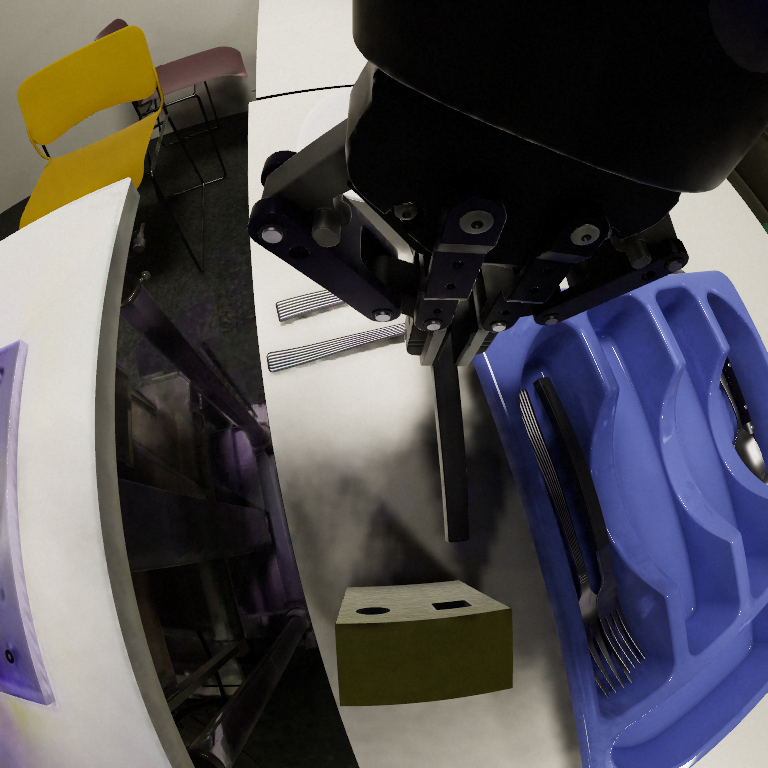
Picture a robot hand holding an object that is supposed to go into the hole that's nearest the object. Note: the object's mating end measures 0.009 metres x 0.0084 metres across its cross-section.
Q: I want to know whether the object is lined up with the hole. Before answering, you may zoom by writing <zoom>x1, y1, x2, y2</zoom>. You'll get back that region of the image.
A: <zoom>370, 460, 570, 660</zoom>
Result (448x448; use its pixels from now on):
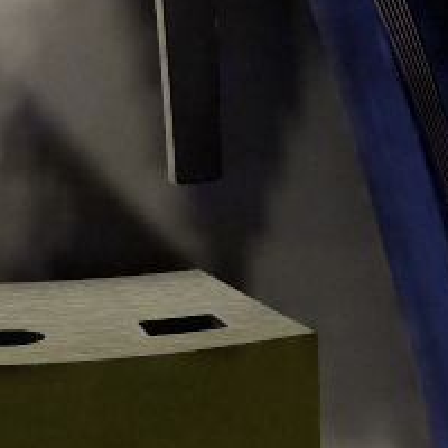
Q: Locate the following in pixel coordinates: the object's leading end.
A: (195, 182)
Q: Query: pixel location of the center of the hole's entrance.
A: (181, 324)
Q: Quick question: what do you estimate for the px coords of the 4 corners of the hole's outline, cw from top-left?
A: (136, 321), (211, 313), (230, 327), (149, 336)
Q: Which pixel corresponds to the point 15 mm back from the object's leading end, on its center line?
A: (190, 100)
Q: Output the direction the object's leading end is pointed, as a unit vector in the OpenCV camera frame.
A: [0.04, 0.94, -0.34]
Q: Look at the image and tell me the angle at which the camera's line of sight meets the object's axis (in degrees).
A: 86
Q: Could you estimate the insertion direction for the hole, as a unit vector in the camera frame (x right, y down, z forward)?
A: [0.04, 0.93, -0.36]
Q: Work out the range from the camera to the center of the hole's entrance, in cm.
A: 15.8 cm
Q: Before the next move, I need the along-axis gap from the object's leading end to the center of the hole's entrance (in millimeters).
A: 25.9
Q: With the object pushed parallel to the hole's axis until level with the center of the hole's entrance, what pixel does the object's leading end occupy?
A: (202, 319)
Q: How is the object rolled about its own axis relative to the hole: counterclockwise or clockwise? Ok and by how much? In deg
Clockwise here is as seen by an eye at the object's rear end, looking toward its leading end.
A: 2° clockwise
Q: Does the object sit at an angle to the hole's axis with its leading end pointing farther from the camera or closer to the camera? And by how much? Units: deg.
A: 1° farther
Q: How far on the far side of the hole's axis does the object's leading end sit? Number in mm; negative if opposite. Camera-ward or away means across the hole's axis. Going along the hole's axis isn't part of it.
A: +3.0
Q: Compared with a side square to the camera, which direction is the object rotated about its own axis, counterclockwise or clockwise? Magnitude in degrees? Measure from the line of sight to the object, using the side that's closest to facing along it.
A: 11° counterclockwise
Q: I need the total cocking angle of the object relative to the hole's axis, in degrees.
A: 1
